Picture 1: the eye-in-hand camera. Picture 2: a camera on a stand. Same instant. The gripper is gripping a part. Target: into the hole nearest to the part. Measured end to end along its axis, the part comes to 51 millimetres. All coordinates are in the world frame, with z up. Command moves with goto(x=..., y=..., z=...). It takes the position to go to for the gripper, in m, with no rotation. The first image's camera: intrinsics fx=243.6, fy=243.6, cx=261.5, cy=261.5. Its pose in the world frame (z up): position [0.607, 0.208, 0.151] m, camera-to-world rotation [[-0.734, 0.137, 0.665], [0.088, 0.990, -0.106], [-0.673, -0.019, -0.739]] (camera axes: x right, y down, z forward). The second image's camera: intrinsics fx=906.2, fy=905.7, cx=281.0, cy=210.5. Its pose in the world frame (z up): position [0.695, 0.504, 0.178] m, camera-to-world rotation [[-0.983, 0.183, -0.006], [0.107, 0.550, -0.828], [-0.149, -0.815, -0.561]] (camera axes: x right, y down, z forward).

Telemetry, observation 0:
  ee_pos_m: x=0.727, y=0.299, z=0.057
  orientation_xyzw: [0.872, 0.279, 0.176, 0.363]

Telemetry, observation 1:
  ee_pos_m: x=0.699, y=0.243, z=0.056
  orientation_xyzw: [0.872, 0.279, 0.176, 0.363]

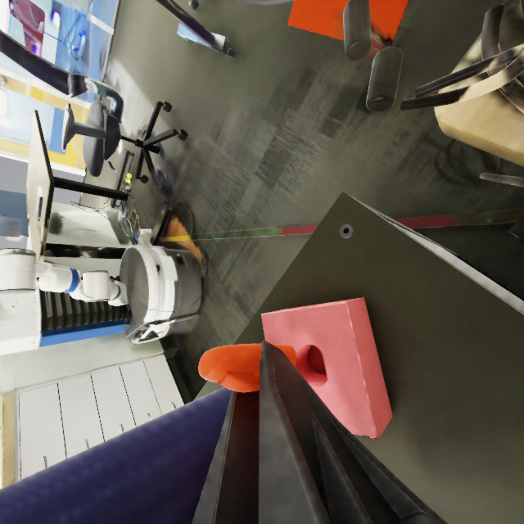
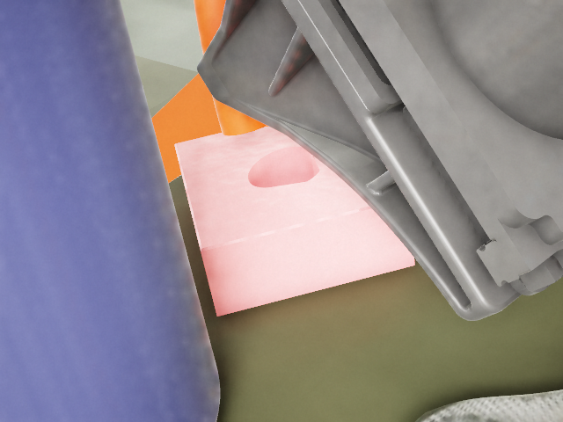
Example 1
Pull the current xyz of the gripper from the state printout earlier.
x=0.699, y=0.243, z=0.056
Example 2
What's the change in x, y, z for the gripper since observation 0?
x=-0.028, y=-0.056, z=-0.001
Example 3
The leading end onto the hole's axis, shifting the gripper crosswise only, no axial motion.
goto(x=0.693, y=0.247, z=0.056)
